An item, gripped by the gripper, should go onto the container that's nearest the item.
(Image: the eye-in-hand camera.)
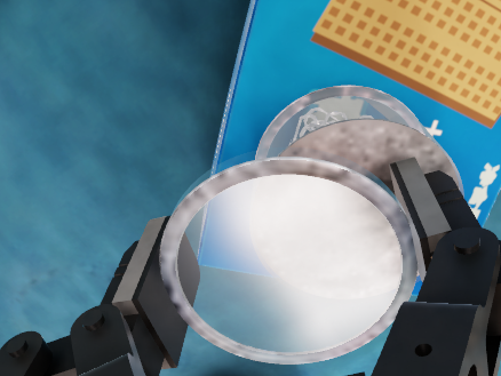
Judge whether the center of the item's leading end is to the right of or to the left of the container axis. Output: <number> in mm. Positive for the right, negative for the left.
-19.5

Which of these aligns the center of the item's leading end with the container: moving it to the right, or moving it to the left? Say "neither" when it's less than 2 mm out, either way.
Right

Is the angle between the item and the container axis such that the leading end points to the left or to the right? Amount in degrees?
3° right

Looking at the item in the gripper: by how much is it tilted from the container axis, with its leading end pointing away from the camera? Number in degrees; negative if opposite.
+1

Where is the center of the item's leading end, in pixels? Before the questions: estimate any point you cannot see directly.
(289, 260)

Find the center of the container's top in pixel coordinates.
(359, 218)

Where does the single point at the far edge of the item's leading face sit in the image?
(311, 346)

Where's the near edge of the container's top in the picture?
(342, 118)

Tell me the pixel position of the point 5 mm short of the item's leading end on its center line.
(289, 273)

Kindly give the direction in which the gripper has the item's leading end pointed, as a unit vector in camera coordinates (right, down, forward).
[-0.07, -0.38, 0.92]

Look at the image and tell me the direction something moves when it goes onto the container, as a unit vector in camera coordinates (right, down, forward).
[-0.13, -0.39, 0.91]

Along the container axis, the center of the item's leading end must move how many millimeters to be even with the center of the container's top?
15.4 mm

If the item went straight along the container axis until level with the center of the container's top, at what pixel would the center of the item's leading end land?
(285, 225)

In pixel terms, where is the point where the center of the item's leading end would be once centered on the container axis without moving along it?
(369, 251)

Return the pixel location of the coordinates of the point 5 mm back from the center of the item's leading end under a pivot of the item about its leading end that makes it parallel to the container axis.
(290, 273)
